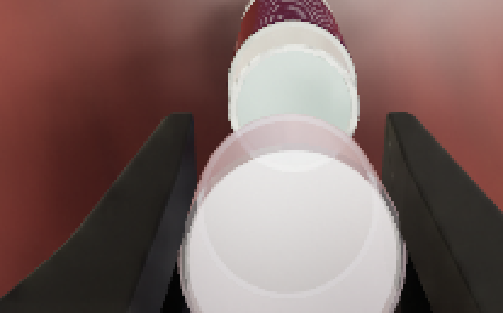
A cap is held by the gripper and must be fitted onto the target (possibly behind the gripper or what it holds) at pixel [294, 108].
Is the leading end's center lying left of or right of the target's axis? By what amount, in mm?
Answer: left, 1.4 mm
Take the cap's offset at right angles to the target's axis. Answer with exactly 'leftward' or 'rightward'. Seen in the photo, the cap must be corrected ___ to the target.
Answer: rightward
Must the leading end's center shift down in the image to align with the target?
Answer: no
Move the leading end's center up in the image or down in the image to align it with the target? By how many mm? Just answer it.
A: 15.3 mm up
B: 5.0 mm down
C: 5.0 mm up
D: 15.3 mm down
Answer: C
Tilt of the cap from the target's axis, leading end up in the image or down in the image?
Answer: down
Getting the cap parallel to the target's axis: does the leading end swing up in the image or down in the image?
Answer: up
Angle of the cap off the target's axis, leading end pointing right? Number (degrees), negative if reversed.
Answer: 0
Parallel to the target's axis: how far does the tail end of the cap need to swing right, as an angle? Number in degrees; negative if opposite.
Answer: 0
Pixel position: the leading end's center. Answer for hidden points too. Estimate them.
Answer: (288, 206)
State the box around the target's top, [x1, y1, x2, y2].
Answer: [228, 44, 359, 173]
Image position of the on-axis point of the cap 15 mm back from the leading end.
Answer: (291, 236)
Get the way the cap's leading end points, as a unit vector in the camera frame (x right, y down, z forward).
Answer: [-0.05, 0.06, 1.00]
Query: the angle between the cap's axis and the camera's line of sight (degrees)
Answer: 13°
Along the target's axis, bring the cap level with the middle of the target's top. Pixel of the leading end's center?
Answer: (286, 137)
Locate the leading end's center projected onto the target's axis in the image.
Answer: (299, 170)
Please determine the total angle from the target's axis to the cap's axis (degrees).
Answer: 6°
